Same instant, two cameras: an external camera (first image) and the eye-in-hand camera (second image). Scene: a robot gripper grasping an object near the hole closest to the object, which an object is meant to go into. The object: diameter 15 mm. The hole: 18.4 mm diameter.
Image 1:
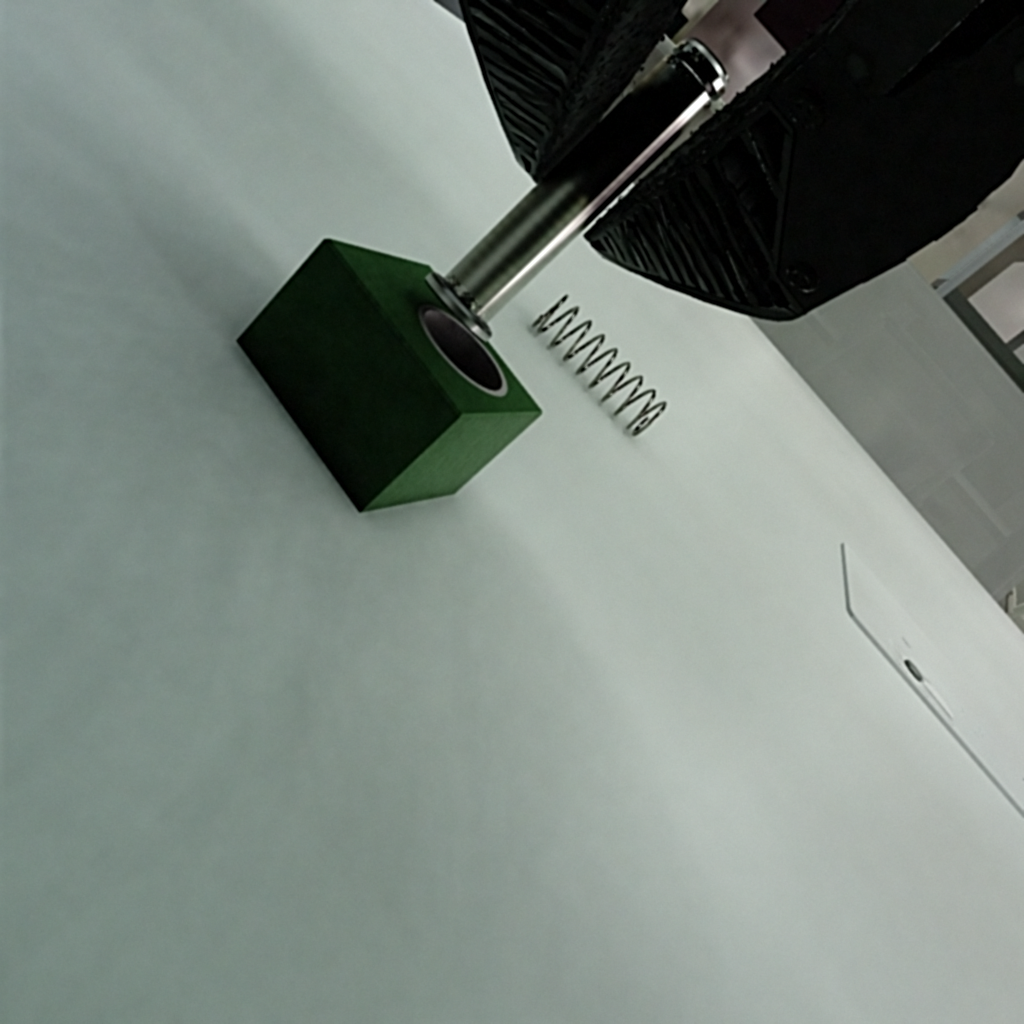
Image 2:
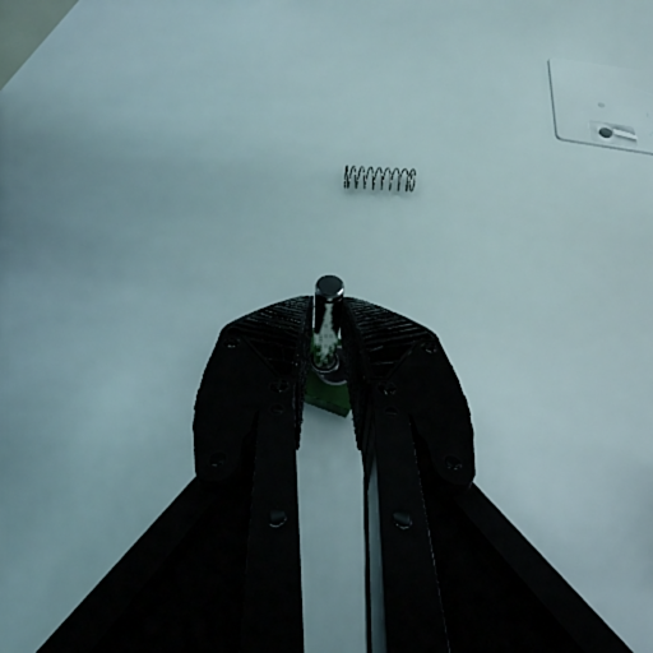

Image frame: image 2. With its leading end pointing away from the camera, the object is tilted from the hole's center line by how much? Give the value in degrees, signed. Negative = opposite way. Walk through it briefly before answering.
If it were straight, the object would be seen about 17° from end-on
It's seen about 29° from end-on
Its tail end leans 29 - 17 = 12° away from the camera, so its leading end points toward the camera
Final answer: -12

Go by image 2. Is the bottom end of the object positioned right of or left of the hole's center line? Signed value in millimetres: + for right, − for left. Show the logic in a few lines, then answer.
Leading end at [324, 361], hole at [335, 364]
Gap along the axis ≈ 3.5 mm
Pushed straight in, it lands at [324, 363]
Its miss has a component of 11.5 px left
Scale that way ≈ 1.96 px/mm
Offset = 11.5 / 1.96 = 5.9 mm
Final answer: -5.9
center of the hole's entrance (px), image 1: [464, 350]
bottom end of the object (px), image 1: [454, 311]
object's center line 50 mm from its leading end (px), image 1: [674, 95]
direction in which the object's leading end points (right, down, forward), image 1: [-0.73, 0.66, 0.18]
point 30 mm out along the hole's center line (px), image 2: [339, 344]
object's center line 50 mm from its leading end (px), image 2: [329, 297]
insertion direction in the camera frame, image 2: [-0.03, 0.39, 0.92]
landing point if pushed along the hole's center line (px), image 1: [440, 325]
